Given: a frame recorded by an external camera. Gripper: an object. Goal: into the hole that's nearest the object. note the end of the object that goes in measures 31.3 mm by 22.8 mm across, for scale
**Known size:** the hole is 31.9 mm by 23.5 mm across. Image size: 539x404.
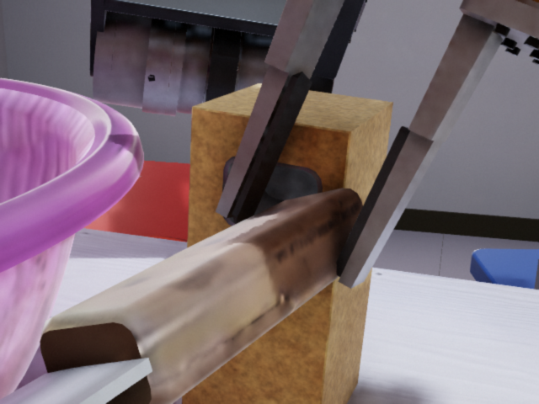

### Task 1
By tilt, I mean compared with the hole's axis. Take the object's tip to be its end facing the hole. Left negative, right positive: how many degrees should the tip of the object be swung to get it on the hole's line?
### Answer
-6°

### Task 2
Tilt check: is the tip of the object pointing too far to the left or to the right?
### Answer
right

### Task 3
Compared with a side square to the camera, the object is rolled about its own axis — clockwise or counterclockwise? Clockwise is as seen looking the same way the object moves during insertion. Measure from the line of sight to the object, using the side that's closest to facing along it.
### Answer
Clockwise

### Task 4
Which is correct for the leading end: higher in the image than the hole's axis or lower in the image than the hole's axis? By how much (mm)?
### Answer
6.7 mm lower

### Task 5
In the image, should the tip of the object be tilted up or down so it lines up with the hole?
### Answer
up

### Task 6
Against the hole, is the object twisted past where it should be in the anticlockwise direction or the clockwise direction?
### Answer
anticlockwise

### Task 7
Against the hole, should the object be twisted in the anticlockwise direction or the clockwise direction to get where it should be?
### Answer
clockwise
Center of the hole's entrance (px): (270, 198)
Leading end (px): (324, 227)
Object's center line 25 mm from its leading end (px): (289, 248)
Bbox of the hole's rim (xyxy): [224, 156, 319, 241]
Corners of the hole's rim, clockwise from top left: (228, 156), (319, 173), (312, 241), (224, 222)
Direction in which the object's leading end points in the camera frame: [0.47, -0.22, 0.85]
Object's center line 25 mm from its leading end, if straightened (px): (298, 253)
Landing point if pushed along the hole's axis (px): (326, 225)
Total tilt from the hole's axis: 7 degrees
